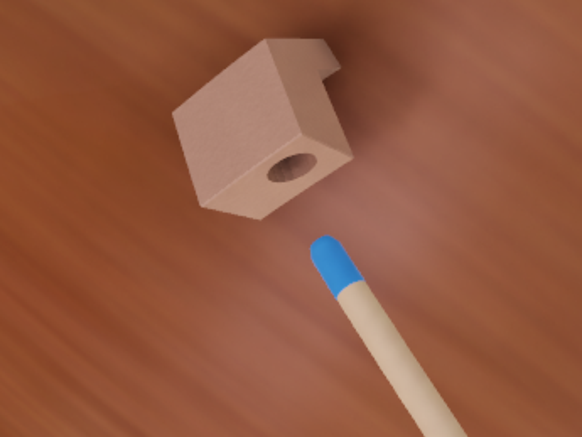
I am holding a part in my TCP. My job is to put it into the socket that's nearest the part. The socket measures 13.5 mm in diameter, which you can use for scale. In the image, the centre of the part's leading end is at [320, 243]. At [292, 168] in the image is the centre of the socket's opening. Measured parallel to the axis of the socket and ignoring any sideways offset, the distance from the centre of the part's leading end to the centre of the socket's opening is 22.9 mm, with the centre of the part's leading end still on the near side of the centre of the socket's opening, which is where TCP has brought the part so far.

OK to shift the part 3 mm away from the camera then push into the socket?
Not yet. Tilt the part's rear end 10° left and 6° away from the camera, pivoting on its leading end. Then make that move, and guide it straight in.
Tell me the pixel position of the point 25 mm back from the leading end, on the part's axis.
[374, 327]
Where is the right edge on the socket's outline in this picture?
[317, 158]
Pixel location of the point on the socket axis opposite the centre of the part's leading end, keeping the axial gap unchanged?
[322, 246]
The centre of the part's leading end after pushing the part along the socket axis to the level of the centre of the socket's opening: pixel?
[289, 163]
